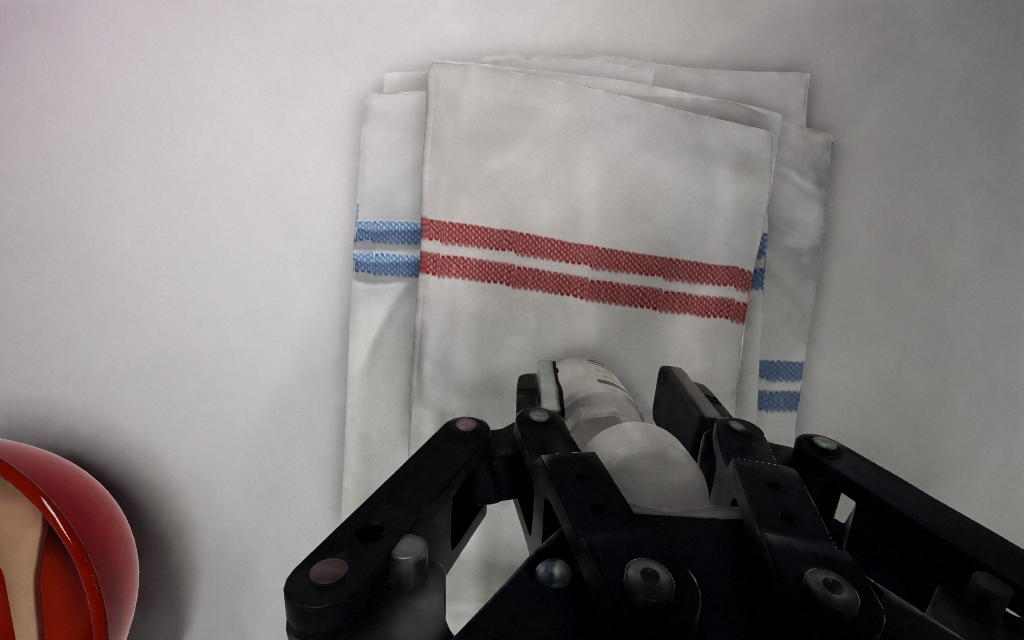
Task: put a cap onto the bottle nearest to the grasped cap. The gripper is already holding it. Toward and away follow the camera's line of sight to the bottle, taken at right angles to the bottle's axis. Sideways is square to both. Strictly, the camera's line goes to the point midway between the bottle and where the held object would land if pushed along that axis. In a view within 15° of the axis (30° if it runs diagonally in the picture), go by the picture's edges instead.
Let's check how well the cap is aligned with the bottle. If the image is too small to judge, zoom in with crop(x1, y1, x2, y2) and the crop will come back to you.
crop(500, 340, 770, 610)
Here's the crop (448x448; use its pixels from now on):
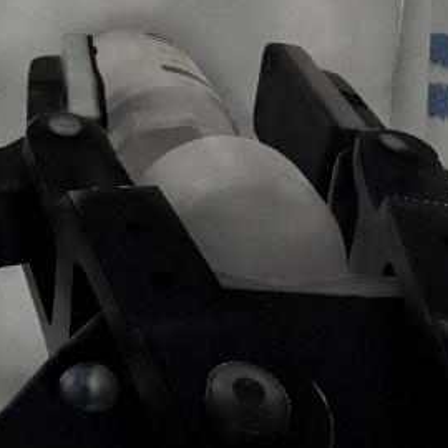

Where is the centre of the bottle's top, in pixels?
[171, 186]

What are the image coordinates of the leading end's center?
[221, 243]

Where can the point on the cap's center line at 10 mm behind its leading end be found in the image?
[238, 265]

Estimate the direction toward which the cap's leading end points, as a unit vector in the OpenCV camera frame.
[0.00, 0.03, 1.00]

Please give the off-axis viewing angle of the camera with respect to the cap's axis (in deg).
22.2 degrees

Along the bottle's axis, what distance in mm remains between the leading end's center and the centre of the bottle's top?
30.1 mm

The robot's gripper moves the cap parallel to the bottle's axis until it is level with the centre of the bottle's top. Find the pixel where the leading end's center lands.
[183, 180]

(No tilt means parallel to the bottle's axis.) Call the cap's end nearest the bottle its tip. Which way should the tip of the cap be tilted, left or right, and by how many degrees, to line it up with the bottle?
Right, 3.2 degrees

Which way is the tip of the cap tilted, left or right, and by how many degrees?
Left, 3.2 degrees

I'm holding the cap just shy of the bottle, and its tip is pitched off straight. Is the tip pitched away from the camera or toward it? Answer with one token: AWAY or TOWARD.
AWAY

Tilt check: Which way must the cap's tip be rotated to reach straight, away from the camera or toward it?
The tip must be rotated 4.1° toward the camera.
